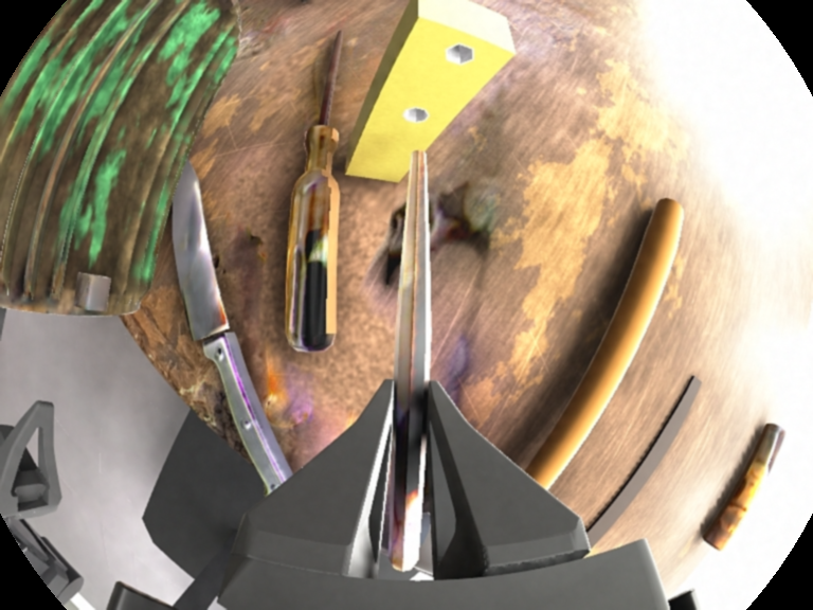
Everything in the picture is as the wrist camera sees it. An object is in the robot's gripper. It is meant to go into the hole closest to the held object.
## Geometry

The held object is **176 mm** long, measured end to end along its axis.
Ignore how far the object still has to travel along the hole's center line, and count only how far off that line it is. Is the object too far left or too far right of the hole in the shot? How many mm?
Right, 1.5 mm
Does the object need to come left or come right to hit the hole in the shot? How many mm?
Left, 1.5 mm
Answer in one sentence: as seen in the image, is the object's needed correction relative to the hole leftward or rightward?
Its needed correction is leftward.
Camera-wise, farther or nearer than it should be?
Farther
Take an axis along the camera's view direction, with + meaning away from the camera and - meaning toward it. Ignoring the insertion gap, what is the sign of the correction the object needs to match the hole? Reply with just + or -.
-
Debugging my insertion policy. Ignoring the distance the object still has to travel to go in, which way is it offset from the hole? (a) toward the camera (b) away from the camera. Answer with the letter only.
b
